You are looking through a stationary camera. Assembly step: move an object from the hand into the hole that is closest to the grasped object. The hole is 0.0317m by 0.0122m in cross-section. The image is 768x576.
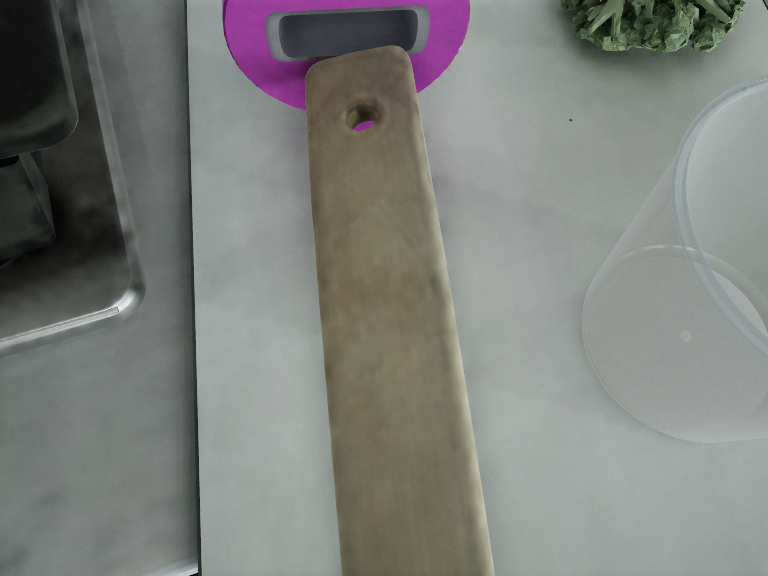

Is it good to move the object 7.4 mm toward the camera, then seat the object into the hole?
Not yet. Twist the object 12.8° clockwise, as seen from its tail end. Then make that move, and guide it straight in.
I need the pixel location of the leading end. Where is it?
(356, 58)
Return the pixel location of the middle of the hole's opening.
(349, 34)
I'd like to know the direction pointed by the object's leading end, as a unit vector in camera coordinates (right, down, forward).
[-0.10, -0.91, 0.40]
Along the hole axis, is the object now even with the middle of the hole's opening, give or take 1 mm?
yes
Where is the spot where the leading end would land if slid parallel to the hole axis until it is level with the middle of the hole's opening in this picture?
(356, 58)
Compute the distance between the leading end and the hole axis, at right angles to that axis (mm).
7.4 mm
